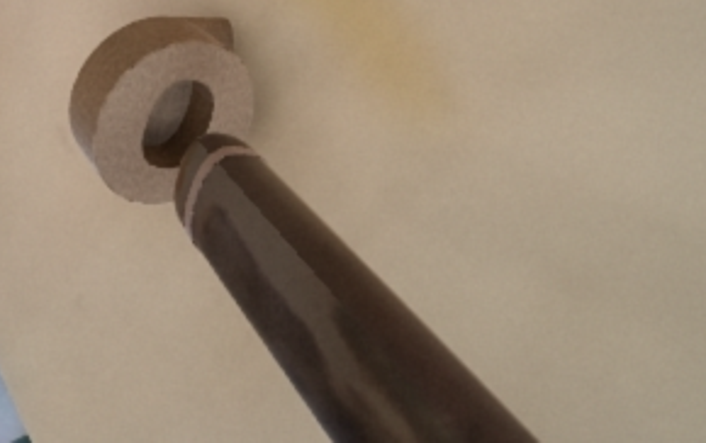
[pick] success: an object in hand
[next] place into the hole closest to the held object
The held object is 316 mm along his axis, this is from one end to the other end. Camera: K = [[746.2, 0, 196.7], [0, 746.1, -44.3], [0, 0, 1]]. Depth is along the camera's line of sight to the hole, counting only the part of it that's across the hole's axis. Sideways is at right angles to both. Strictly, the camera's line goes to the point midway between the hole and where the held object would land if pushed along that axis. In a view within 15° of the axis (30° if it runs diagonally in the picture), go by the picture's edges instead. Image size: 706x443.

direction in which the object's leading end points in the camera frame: [-0.37, -0.19, 0.91]
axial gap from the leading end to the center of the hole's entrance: 26 mm
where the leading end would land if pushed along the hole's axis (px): (169, 134)
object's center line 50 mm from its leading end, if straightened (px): (303, 278)

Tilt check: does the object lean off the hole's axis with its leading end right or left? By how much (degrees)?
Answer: right, 2°

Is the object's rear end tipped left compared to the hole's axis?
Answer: yes

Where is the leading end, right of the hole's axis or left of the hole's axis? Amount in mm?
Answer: left, 4 mm

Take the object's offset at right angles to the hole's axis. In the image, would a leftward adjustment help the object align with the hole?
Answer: No

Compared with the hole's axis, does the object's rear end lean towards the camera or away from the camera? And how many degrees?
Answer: towards, 9°

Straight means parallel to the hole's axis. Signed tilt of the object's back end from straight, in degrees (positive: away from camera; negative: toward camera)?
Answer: -9°
